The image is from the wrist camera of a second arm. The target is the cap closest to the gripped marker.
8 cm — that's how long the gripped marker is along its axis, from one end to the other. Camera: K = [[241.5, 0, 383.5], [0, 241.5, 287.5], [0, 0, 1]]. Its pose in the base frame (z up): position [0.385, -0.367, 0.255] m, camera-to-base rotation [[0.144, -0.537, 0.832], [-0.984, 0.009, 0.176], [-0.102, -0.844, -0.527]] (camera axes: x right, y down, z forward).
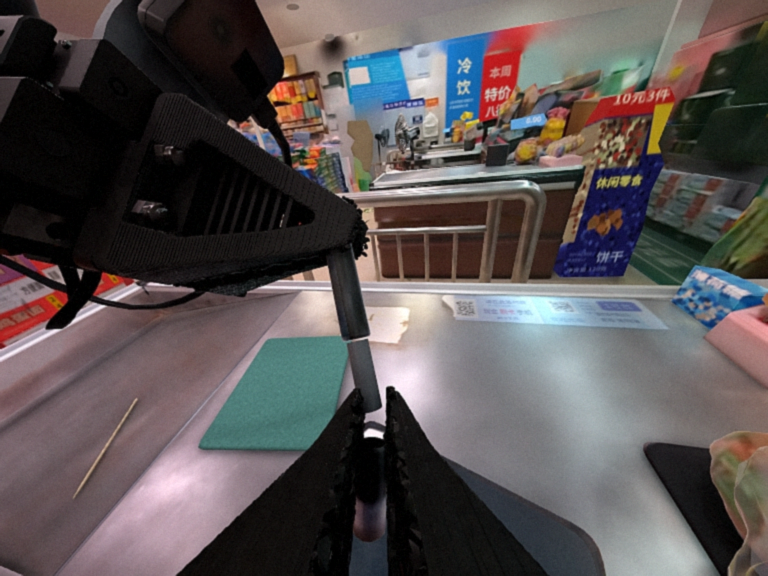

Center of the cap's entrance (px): (372, 442)
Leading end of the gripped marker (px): (371, 409)
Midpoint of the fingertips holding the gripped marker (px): (360, 234)
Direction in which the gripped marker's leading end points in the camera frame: [0.22, 0.96, -0.19]
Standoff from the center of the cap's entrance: 12 mm
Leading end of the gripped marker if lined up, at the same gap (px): (373, 406)
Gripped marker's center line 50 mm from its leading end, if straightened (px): (376, 268)
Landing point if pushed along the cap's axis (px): (369, 447)
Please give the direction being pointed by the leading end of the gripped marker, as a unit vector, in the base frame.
[-0.64, -0.25, -0.73]
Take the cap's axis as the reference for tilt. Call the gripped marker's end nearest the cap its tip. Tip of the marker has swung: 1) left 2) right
2
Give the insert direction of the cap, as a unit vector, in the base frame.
[-0.69, 0.01, -0.73]
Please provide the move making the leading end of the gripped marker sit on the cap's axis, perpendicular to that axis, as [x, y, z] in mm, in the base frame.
[2.6, -0.2, -2.5]
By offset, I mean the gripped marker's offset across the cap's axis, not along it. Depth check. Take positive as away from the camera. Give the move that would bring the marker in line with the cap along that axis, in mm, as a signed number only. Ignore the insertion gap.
+3
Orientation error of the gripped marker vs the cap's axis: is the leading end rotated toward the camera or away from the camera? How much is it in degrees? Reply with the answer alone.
Toward, 1°
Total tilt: 15°
